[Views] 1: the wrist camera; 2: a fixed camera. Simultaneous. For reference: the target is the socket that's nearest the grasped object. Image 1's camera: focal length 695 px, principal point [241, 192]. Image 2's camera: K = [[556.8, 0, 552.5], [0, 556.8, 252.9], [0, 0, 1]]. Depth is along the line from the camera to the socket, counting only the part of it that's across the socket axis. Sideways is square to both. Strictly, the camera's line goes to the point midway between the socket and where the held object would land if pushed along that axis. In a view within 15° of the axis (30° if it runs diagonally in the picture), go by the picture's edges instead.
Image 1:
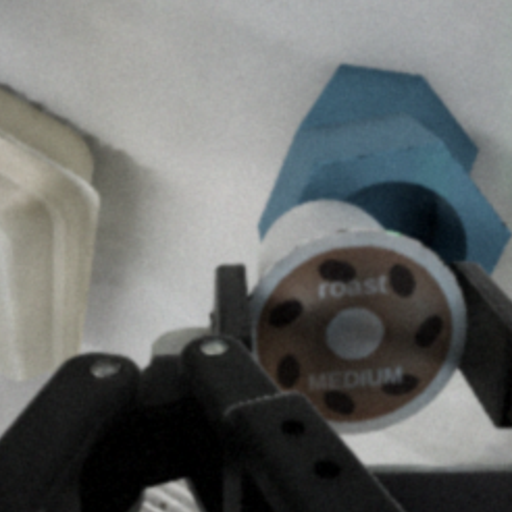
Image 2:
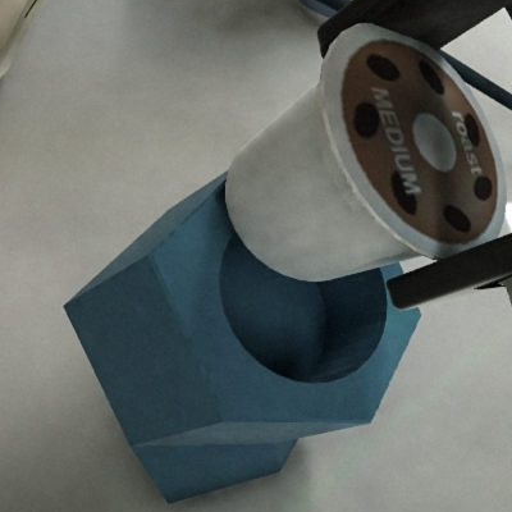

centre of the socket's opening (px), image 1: [389, 255]
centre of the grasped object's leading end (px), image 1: [322, 260]
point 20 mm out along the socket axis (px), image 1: [408, 285]
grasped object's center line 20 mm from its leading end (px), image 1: [335, 290]
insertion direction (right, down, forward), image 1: [-0.04, -0.31, 0.95]
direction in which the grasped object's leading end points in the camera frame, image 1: [-0.05, -0.30, 0.95]
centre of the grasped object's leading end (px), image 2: [299, 210]
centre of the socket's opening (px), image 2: [314, 290]
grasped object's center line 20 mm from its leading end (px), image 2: [353, 182]
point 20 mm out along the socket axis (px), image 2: [369, 268]
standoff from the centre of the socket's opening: 2.6 mm
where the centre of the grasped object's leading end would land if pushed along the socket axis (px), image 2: [292, 213]
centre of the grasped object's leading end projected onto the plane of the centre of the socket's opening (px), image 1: [321, 256]
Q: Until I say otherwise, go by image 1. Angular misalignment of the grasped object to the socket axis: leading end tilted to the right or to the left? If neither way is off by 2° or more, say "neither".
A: neither
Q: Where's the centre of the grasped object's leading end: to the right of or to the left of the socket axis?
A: left
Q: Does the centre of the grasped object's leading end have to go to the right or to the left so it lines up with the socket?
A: right
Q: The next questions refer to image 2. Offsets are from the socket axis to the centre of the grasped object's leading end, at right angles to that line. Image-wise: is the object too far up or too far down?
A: Too far up
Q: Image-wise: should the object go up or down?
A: Down
